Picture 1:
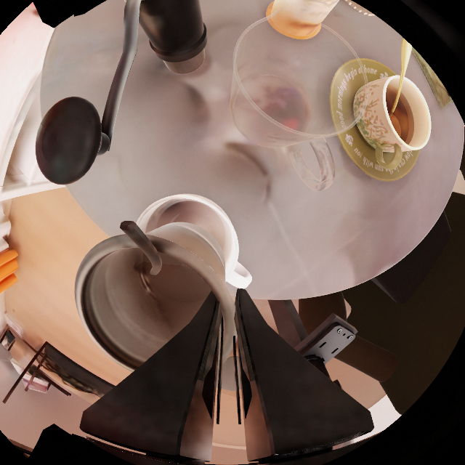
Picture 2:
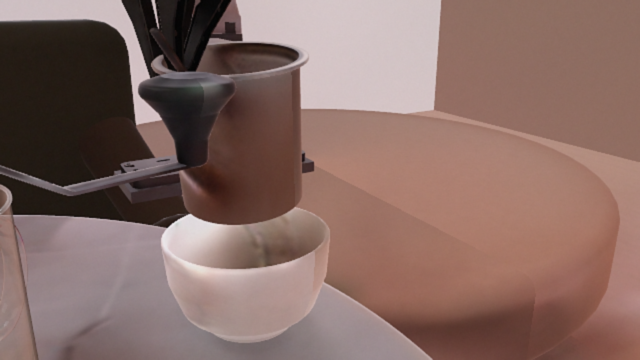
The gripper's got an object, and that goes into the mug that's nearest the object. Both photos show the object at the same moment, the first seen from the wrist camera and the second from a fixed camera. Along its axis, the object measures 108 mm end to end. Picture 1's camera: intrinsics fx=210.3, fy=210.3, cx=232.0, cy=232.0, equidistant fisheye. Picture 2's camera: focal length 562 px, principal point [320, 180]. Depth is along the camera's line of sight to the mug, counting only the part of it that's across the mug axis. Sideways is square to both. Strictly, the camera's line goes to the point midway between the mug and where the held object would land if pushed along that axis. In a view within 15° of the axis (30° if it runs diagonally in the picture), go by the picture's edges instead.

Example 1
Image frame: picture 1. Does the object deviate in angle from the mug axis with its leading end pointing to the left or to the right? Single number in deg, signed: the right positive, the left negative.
4

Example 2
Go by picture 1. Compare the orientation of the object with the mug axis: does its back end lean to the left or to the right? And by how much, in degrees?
left, 4°

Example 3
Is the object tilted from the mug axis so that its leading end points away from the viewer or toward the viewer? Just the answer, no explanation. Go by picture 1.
away

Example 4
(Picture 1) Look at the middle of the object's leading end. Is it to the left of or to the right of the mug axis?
right

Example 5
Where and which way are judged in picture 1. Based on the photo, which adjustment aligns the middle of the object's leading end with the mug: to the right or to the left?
left

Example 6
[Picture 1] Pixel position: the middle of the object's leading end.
[182, 264]

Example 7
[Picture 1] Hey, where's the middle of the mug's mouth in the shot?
[183, 251]

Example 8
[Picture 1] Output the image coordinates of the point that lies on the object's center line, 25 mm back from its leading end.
[175, 276]

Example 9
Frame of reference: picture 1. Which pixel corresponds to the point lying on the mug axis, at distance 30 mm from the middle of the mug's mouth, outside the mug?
[176, 265]

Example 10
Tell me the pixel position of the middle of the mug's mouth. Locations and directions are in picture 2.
[246, 231]

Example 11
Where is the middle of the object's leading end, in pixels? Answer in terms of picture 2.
[243, 196]

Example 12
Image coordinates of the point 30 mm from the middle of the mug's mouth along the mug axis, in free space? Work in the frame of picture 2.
[244, 185]

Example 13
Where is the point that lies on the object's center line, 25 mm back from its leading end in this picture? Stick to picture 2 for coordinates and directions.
[240, 158]

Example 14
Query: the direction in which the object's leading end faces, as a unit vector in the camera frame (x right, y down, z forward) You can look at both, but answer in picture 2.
[0.02, 0.90, 0.43]

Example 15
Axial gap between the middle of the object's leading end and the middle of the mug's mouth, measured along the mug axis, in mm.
21.8 mm

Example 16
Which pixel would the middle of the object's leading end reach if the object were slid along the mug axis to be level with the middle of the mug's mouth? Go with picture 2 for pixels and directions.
[245, 229]

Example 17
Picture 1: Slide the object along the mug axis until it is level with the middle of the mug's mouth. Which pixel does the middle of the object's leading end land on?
[186, 254]

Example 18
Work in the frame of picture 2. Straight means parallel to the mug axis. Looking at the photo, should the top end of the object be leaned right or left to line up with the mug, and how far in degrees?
Right, 2°

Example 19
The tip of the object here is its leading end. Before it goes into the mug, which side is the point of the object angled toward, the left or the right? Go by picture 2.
It's angled toward the right.
